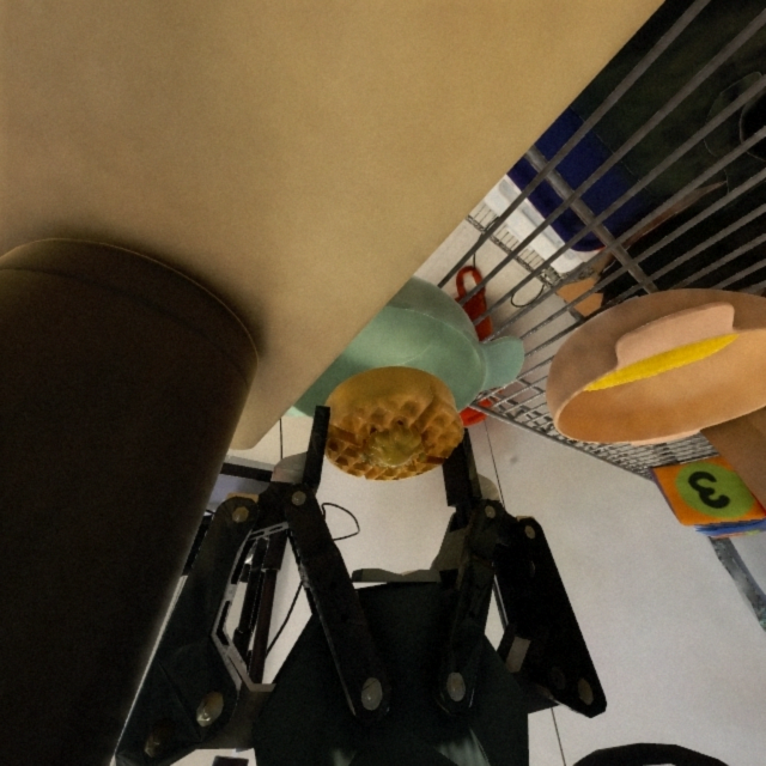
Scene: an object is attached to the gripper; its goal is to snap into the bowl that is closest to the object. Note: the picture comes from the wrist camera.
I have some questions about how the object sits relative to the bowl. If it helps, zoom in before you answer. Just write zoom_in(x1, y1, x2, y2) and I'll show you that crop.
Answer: zoom_in(200, 220, 560, 580)
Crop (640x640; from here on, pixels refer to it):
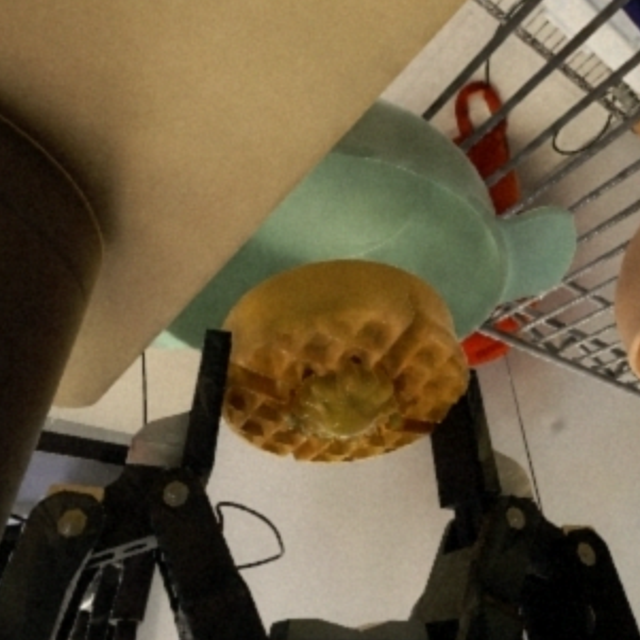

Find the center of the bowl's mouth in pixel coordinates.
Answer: (315, 298)

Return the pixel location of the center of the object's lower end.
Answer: (336, 344)

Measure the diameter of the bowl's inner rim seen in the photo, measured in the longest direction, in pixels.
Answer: 371 px

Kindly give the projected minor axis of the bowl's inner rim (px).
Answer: 223 px

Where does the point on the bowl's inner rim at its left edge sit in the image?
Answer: (137, 293)

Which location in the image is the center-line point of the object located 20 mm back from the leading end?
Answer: (344, 396)

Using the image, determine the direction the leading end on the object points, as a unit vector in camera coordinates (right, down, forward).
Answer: [-0.09, -0.66, 0.75]

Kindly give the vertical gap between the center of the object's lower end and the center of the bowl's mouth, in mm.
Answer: 12.5 mm

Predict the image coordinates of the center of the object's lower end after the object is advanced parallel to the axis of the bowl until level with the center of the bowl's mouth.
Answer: (337, 311)

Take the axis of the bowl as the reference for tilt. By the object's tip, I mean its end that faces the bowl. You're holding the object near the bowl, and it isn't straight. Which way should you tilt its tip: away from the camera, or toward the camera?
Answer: toward

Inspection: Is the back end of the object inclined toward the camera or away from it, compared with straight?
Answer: The back end is inclined 12° toward the camera.

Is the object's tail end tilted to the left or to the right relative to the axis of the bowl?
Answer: right

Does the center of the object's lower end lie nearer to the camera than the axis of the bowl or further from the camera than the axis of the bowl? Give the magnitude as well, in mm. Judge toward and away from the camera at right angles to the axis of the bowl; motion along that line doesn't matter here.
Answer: further, 7.5 mm
